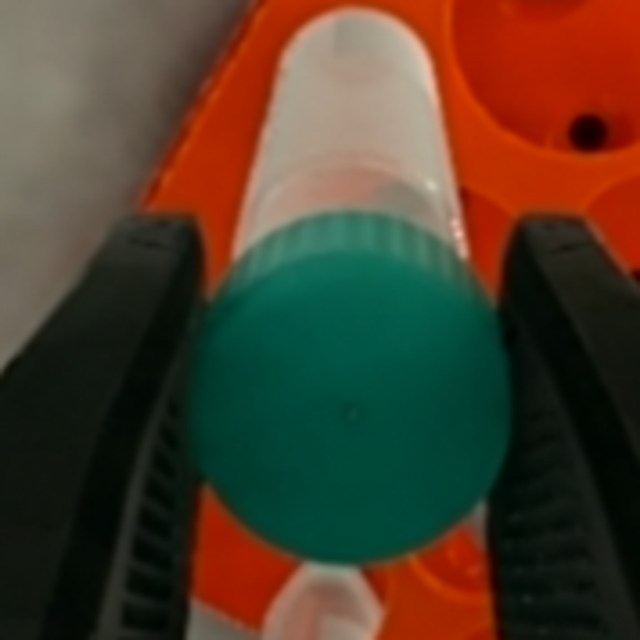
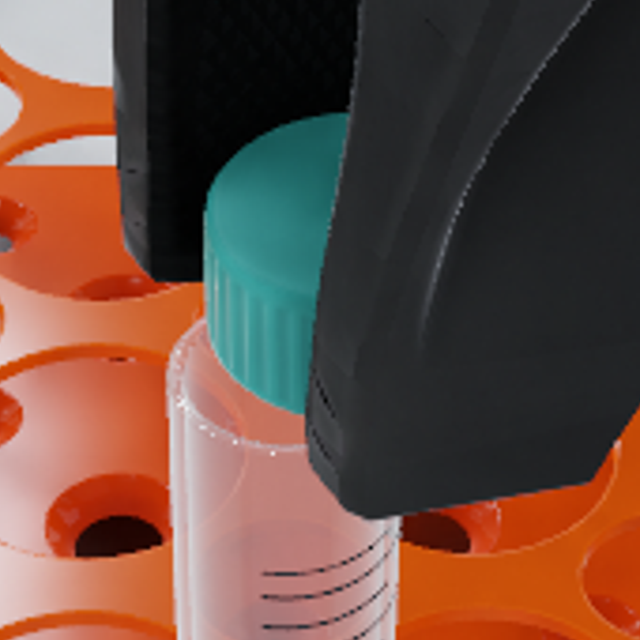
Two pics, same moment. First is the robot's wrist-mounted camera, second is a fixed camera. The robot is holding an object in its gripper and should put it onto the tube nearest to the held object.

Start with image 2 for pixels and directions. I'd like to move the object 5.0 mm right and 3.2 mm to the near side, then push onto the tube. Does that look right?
Not yet. That move goes the wrong way. Swing the object's back end 2° right, pivoting on its leading end. Move the object 5.0 mm left and 3.2 mm to the near side. Then push it straight on.
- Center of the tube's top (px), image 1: (350, 265)
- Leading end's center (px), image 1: (351, 358)
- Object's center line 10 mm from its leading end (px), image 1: (349, 410)
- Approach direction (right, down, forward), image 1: [0.00, -0.11, 0.99]
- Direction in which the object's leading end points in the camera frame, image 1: [-0.01, -0.07, 1.00]
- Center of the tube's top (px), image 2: (287, 372)
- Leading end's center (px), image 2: (359, 318)
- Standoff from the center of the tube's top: 2.4 mm
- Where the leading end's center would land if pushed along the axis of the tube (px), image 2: (359, 342)
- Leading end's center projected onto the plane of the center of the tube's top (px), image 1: (351, 345)

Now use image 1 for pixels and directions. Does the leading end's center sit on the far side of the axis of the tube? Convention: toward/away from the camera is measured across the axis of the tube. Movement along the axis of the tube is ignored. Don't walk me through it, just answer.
Yes

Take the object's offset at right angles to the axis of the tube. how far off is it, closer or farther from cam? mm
farther, 5.9 mm
